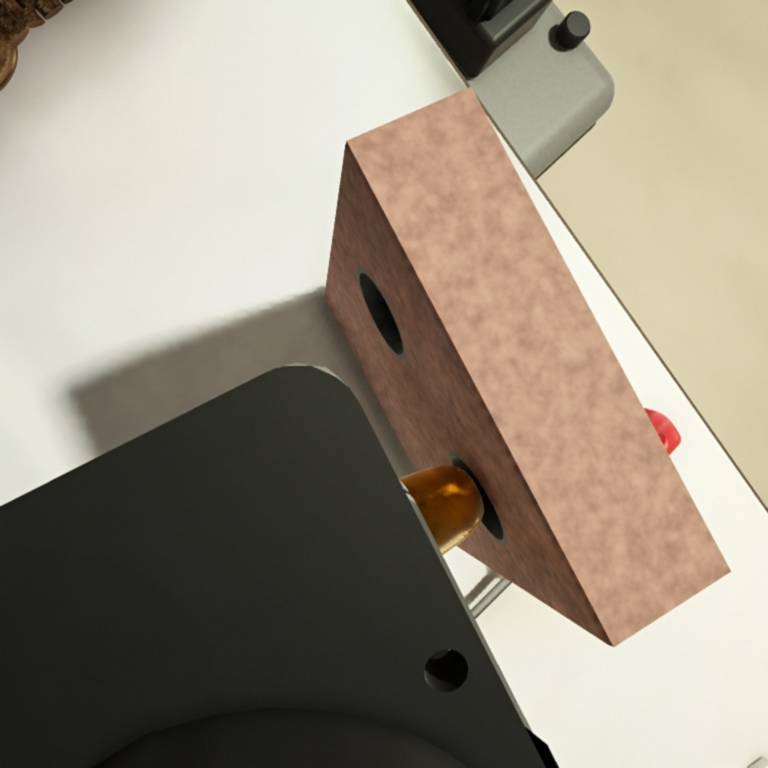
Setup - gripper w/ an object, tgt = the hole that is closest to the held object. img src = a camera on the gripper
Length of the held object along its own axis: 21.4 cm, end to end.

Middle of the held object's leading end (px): (474,487)
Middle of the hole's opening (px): (476,497)
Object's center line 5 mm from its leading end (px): (458,496)
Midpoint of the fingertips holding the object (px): (296,581)
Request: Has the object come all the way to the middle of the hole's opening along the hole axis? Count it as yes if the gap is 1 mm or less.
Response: Yes
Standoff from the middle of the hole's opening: 0.8 mm
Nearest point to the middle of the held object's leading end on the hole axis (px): (474,499)
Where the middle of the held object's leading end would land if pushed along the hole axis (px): (477,486)
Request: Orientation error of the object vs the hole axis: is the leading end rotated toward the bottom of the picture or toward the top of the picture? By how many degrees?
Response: 1° down
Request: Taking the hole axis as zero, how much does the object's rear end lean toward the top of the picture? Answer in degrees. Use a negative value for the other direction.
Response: 1
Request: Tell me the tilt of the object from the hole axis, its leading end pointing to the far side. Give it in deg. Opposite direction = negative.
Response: -1
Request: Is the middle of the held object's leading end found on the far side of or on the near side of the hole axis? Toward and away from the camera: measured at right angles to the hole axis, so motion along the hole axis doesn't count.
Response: Near side
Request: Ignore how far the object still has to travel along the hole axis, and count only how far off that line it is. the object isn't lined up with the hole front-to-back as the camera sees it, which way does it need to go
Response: back, away from the camera
